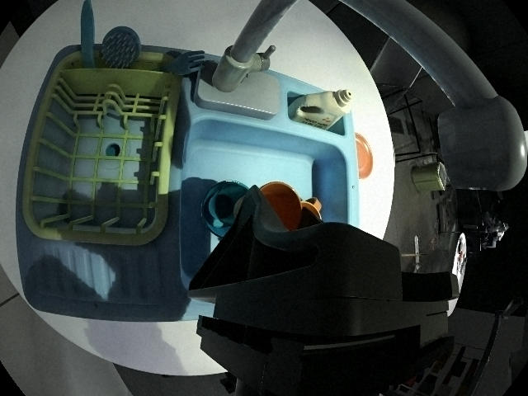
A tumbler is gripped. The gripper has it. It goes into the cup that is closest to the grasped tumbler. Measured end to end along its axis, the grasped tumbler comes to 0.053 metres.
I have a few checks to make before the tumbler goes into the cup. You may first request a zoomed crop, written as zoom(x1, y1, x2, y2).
zoom(190, 150, 290, 250)
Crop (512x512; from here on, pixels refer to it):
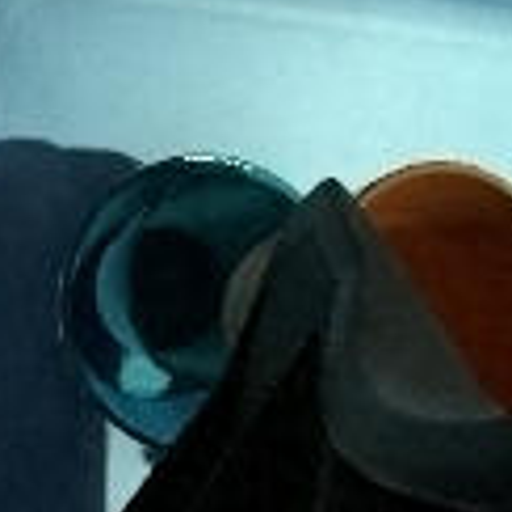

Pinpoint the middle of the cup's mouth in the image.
[233, 280]

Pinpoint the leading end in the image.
[301, 318]

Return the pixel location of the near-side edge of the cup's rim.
[131, 285]

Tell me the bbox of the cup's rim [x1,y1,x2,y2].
[132, 176, 329, 386]

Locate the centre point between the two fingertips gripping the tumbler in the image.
[441, 250]

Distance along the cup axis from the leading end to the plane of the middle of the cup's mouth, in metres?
0.0069 m

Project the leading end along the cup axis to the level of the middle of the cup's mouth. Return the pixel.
[286, 318]

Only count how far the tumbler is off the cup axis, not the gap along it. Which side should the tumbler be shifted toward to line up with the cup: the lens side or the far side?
the lens side

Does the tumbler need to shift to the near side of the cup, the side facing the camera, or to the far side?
near
